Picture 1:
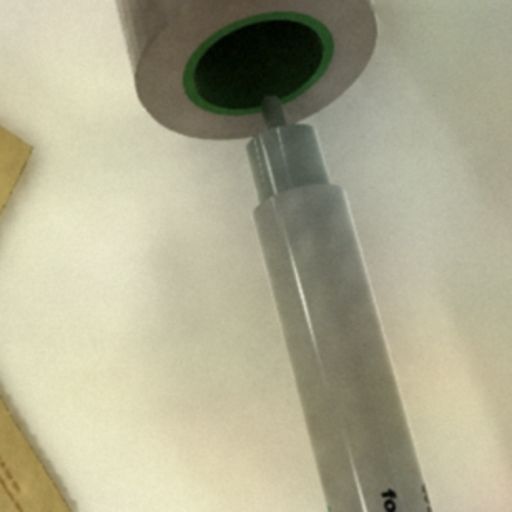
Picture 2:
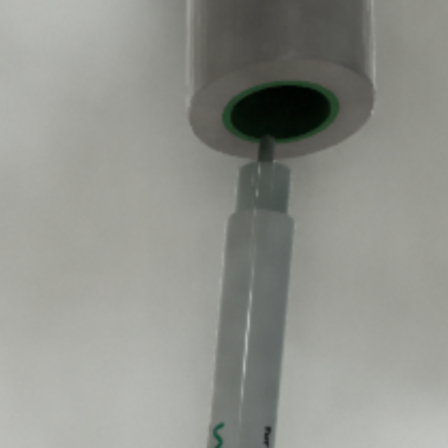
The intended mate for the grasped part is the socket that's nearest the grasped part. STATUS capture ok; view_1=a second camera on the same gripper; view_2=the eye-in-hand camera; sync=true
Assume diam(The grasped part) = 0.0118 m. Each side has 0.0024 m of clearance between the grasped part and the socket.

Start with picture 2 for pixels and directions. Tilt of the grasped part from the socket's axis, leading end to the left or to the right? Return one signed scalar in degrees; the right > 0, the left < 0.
6
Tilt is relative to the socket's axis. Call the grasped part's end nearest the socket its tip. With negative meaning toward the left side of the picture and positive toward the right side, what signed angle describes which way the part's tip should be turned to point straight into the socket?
-6°
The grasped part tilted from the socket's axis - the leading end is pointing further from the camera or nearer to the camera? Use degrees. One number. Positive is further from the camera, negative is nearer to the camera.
-4
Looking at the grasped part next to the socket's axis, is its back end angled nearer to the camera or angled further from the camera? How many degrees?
4 deg further
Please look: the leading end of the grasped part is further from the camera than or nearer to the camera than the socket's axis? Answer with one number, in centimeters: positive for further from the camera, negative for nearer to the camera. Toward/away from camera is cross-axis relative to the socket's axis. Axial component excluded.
0.30
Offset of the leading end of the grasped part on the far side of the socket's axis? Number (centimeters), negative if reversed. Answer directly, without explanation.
0.30
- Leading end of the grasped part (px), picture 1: [268, 96]
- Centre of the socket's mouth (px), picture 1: [258, 67]
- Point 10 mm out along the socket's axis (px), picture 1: [279, 133]
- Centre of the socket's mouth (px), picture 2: [280, 113]
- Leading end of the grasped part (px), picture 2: [267, 135]
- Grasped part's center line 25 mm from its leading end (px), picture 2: [255, 278]
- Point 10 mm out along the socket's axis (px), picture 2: [281, 169]
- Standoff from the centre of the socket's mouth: 0.21 cm
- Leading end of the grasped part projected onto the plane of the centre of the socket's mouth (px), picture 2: [267, 124]
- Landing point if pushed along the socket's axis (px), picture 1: [264, 83]
